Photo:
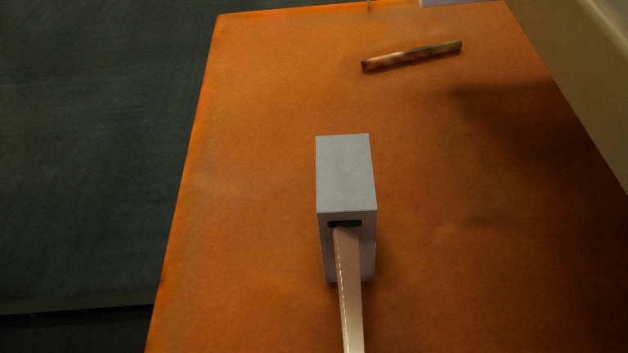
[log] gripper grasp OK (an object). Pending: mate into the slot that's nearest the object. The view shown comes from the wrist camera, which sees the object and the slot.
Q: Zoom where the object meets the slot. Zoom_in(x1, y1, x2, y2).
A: zoom_in(280, 170, 410, 300)
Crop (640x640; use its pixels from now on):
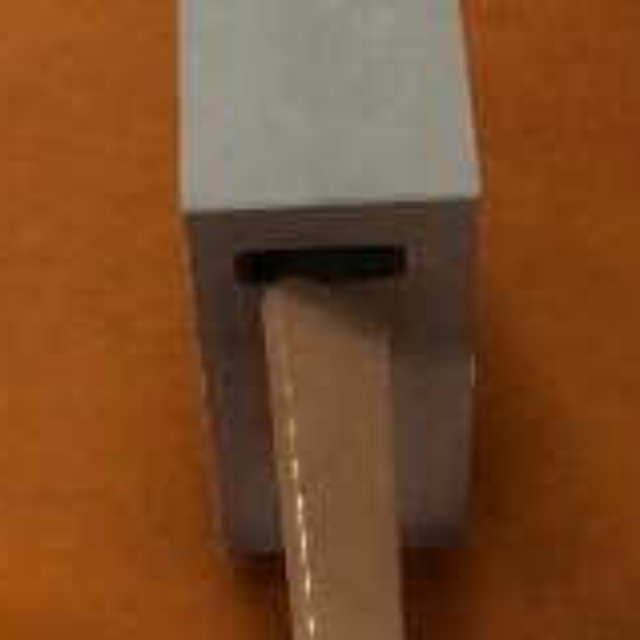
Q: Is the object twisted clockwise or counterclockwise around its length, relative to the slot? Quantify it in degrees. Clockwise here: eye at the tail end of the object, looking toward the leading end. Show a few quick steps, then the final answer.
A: Across its leading end, its midline runs from [270, 277] to [376, 312]
Matched to the slot, that would run from [264, 298] to [383, 291]
So it's rolled about 28° clockwise
Answer: clockwise, 28°
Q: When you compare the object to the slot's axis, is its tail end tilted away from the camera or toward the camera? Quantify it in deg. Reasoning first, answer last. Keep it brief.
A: If it were straight, the object would be seen about 55° from end-on
It's seen about 44° from end-on
Its tail end leans 55 - 44 = 11° toward the camera, so its leading end points away from the camera
Answer: toward, 11°
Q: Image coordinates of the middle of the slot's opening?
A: [320, 264]
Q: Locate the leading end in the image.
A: [323, 294]
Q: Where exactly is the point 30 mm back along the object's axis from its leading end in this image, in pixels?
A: [342, 553]
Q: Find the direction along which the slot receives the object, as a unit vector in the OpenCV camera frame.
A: [0.00, -0.75, 0.66]
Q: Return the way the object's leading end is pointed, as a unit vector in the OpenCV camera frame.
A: [0.00, -0.60, 0.80]
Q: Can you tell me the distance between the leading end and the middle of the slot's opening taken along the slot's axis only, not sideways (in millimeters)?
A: 3.2 mm
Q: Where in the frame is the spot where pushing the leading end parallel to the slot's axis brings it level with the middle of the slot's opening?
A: [322, 266]
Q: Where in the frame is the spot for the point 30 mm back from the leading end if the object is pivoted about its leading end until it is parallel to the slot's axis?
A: [341, 596]
